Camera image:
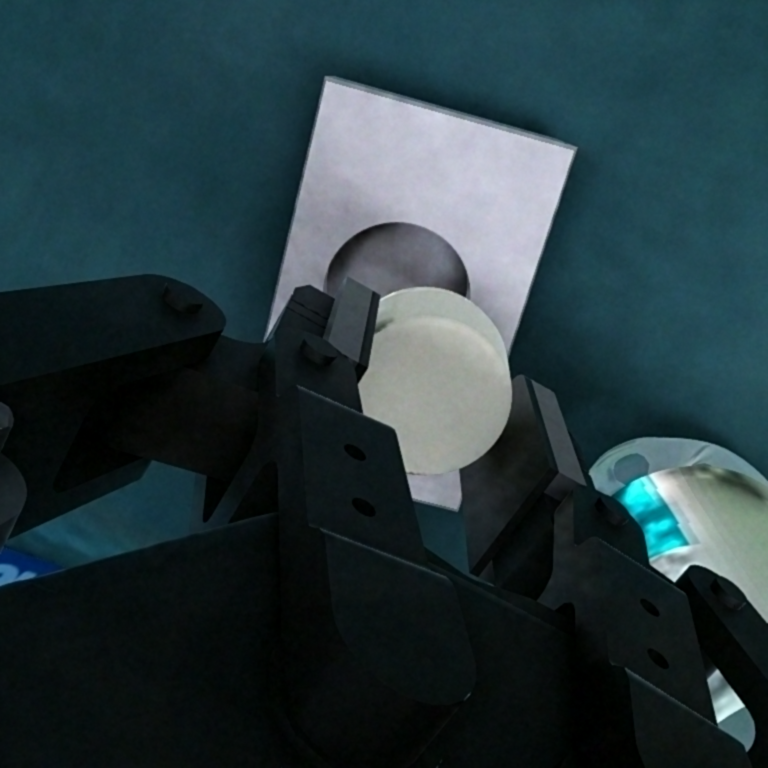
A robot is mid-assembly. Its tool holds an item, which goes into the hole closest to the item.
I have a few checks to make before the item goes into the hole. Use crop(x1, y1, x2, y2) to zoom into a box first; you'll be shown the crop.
crop(260, 140, 640, 520)
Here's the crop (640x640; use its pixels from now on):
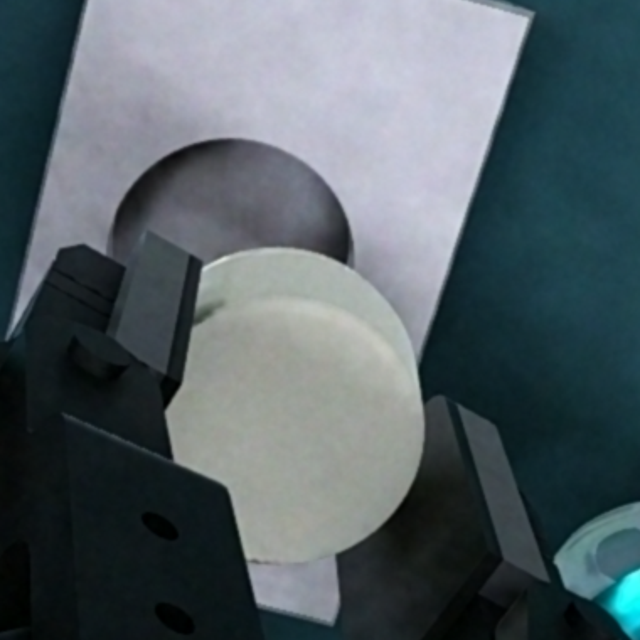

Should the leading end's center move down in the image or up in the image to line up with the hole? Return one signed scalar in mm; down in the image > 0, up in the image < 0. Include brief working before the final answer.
Leading end at (275, 373), hole at (230, 263)
Gap along the axis ≈ 33.1 mm
Pushed straight in, it lands at (269, 299)
Its miss has a component of 35.8 px down in the image
Scale that way ≈ 7.27 px/mm
Offset = 35.8 / 7.27 = 4.9 mm
Answer: -4.9

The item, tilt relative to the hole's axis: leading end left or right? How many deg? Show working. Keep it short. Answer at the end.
Leading end at (275, 373)
10 mm back along its center line: (276, 406)
If it were straight, that would be at (277, 402)
The difference has a component of 0.6 px left
At about 9.32 px/mm, that's 0.6 / 9.32 = 0.1 mm
Its back end leans asin(0.1 / 10) = 1° that way, so its leading end points right
Answer: 1 degree right

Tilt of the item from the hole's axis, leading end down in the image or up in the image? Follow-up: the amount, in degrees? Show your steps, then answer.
Leading end at (275, 373)
10 mm back along its center line: (276, 406)
If it were straight, that would be at (277, 402)
The difference has a component of 4.6 px down in the image
At about 8.82 px/mm, that's 4.6 / 8.82 = 0.5 mm
Its back end leans asin(0.5 / 10) = 3° that way, so its leading end points up in the image
Answer: 3 degrees up
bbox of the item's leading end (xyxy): [143, 246, 406, 492]
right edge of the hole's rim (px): (354, 263)
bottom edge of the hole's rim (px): (229, 381)
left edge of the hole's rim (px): (105, 262)
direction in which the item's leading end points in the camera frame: [0.03, -0.38, 0.93]
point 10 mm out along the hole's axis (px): (229, 281)
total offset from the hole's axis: 7.3 mm
